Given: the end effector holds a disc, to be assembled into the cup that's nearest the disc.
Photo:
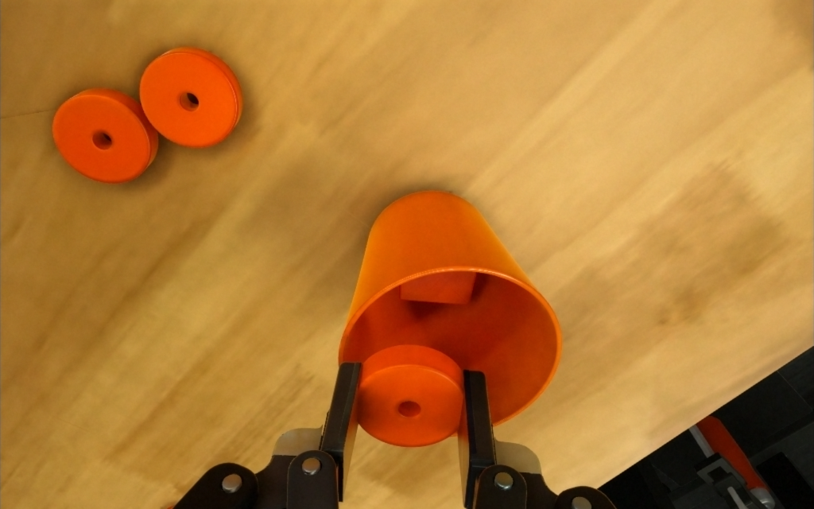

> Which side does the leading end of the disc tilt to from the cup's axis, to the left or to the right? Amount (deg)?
6 deg right
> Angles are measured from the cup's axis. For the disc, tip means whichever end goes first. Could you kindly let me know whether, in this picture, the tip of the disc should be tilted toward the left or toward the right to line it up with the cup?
The tip should be tilted toward the left.
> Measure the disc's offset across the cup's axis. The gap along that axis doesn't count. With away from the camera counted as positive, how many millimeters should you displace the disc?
3 mm
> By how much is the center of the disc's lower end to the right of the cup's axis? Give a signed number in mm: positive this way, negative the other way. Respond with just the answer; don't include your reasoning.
-15
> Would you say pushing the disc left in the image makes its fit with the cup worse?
Yes
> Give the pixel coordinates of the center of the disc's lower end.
(410, 386)
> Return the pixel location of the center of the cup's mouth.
(450, 361)
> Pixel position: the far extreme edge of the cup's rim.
(459, 433)
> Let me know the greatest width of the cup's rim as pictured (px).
215
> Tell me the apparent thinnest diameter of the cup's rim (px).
160
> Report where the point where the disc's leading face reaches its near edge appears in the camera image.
(403, 343)
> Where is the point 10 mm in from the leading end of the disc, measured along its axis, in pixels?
(409, 409)
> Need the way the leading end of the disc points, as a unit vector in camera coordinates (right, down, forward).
[0.03, -0.53, 0.85]
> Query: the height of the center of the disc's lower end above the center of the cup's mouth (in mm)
12
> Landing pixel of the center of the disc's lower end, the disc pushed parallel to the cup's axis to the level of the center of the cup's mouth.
(408, 361)
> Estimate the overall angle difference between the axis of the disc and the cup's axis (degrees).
6
